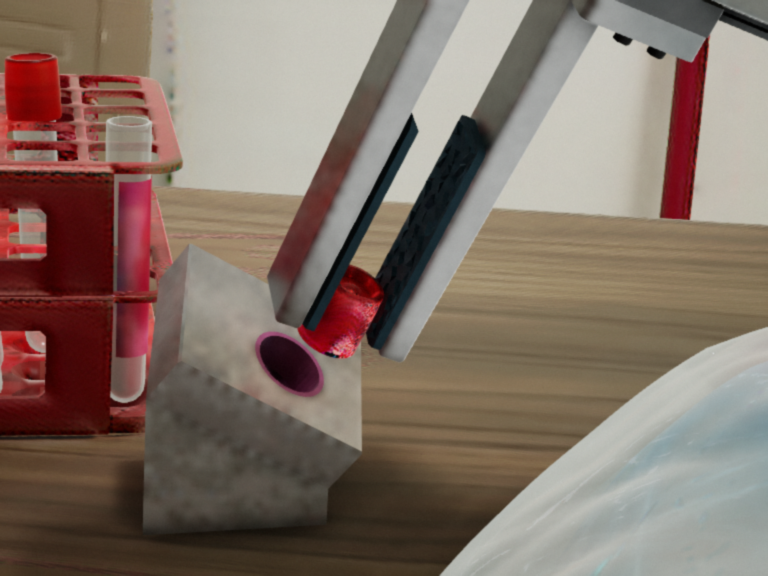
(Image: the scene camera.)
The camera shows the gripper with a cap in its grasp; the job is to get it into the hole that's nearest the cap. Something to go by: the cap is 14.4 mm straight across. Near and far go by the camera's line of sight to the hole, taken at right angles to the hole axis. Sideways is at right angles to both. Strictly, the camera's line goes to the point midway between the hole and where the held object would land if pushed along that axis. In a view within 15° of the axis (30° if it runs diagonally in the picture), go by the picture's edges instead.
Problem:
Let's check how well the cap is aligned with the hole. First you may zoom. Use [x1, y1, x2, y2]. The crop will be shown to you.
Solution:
[220, 240, 410, 430]
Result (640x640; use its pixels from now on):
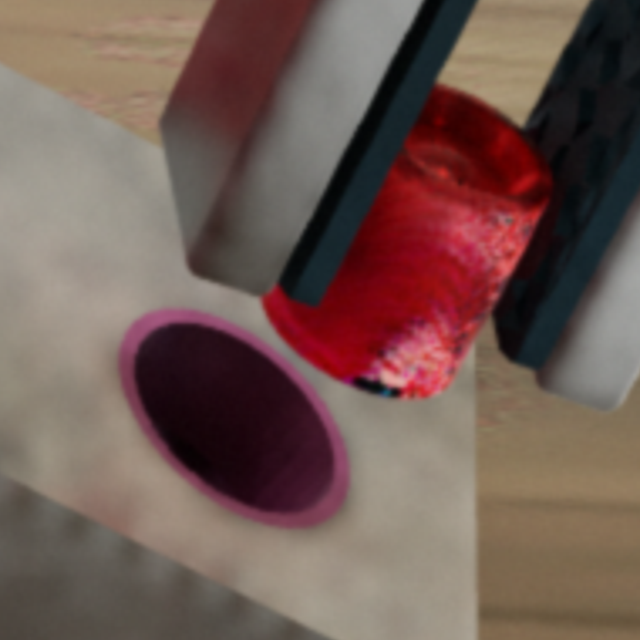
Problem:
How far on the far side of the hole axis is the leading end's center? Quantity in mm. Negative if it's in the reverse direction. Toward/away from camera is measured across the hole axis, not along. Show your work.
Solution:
Leading end at [355, 331], hole at [235, 417]
Gap along the axis ≈ 14.0 mm
Pushed straight in, it lands at [237, 459]
Its miss has a component of 29.7 px nearer to the camera
Scale that way ≈ 8.39 px/mm
Offset = 29.7 / 8.39 = 3.5 mm
Final answer: -3.5
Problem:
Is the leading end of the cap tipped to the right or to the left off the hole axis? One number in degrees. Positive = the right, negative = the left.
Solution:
+12
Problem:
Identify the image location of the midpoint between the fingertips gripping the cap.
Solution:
[388, 261]
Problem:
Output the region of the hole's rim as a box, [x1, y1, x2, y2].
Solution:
[133, 322, 334, 513]
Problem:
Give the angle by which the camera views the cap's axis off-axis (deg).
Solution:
61°
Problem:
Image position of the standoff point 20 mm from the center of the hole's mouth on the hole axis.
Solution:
[403, 233]
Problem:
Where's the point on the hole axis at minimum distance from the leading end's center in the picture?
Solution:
[352, 288]
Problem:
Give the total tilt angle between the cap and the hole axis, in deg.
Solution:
12°
